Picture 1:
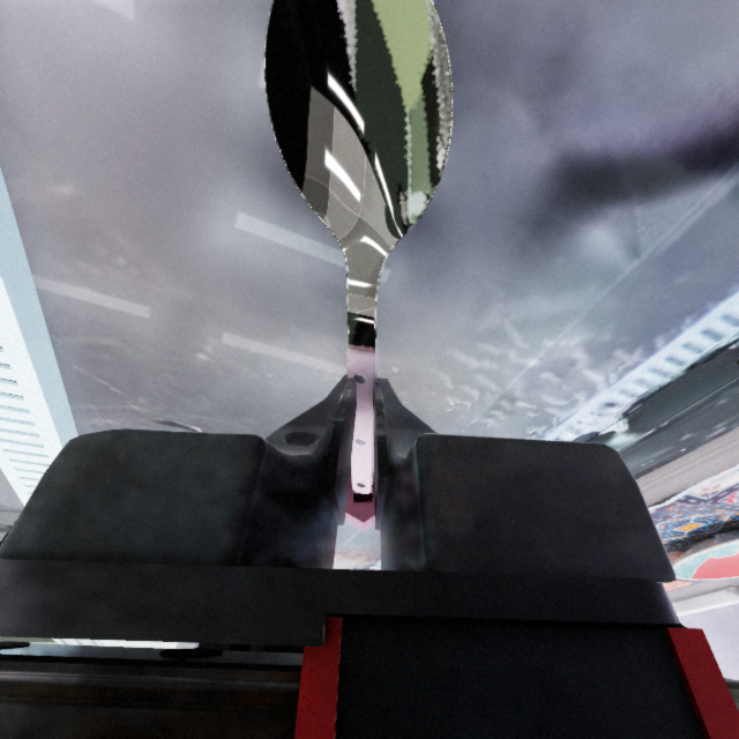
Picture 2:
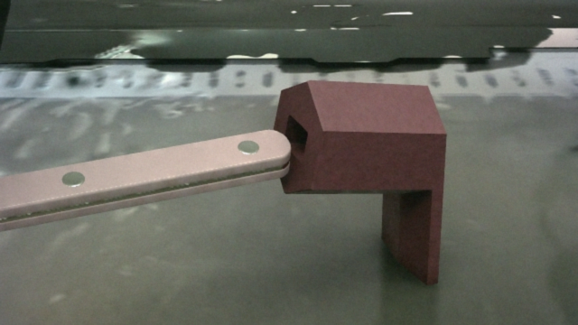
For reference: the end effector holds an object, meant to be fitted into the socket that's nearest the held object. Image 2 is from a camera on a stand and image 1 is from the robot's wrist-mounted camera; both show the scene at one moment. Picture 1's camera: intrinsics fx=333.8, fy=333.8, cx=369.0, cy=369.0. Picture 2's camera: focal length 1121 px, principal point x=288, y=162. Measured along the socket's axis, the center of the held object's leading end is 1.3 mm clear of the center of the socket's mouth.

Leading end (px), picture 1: x=362, y=488
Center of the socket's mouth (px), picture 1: x=362, y=494
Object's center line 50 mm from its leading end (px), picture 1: x=362, y=443
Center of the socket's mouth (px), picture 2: x=295, y=138
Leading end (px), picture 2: x=288, y=151
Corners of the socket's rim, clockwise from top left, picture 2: x=289, y=113, x=308, y=132, x=301, y=163, x=283, y=143
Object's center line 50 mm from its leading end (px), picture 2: x=100, y=184
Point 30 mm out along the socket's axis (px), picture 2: x=187, y=135
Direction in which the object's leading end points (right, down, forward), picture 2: [0.93, -0.17, 0.33]
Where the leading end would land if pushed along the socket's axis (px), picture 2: x=292, y=151
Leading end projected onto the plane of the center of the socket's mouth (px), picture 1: x=362, y=488

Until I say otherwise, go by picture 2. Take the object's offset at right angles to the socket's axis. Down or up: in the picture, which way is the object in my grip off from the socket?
down

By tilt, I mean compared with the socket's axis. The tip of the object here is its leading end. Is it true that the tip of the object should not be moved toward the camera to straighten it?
Yes

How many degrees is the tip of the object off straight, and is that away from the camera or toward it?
5.6°, toward the camera

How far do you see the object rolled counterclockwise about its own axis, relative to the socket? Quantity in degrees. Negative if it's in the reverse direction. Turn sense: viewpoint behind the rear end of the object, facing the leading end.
-14.7

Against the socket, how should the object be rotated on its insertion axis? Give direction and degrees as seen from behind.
Anticlockwise 14.7°

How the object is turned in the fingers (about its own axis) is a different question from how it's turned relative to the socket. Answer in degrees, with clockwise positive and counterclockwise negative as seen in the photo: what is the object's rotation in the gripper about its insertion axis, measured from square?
+11.0°

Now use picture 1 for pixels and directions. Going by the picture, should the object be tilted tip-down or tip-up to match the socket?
tip-up
